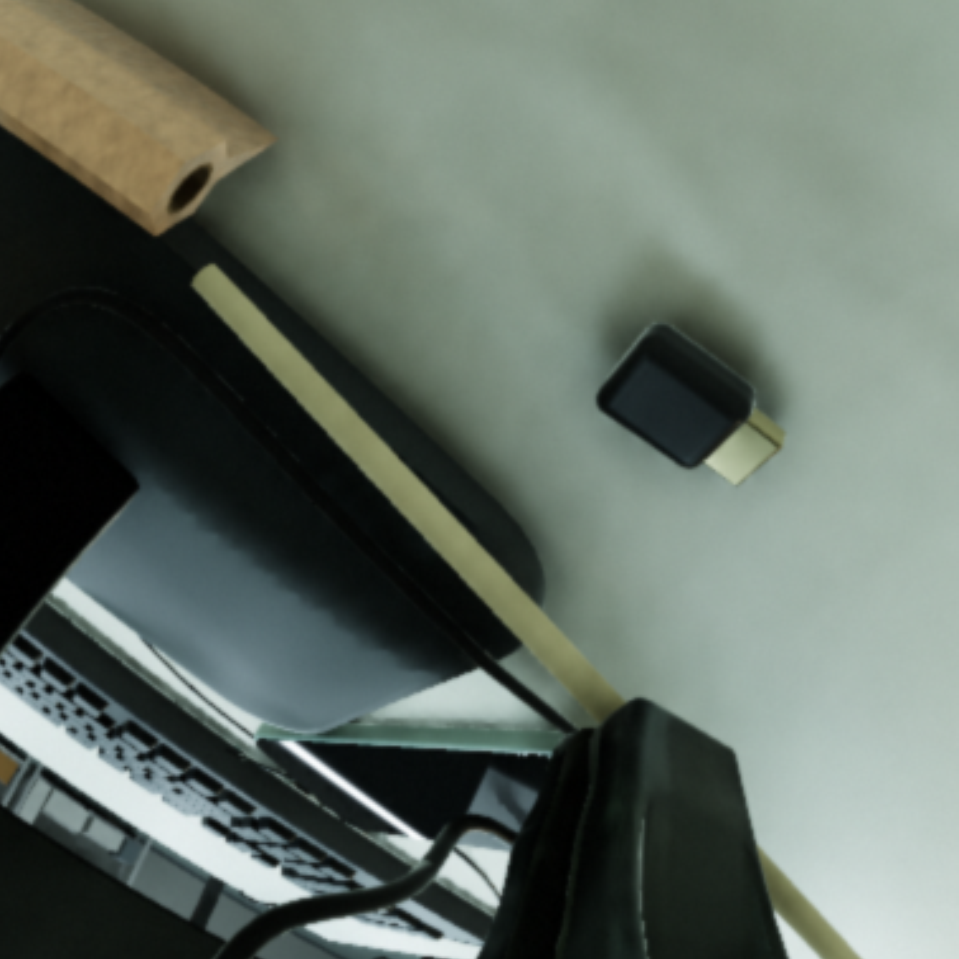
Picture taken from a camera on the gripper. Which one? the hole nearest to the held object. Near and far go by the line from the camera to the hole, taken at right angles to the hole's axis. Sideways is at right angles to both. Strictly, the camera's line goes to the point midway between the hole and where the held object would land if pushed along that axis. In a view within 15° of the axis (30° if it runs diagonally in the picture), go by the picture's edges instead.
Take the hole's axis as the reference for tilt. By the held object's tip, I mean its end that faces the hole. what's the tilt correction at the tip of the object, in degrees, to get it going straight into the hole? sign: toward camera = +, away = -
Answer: +13°

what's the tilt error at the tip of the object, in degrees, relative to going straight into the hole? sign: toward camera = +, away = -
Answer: -13°

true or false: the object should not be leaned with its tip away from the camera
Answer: true

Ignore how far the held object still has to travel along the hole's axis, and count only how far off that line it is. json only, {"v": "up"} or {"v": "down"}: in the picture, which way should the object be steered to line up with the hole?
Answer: {"v": "up"}

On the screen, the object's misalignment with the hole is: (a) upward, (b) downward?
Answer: (b) downward

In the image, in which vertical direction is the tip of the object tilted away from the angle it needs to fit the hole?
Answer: Up

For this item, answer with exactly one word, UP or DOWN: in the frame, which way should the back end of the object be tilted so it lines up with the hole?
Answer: UP
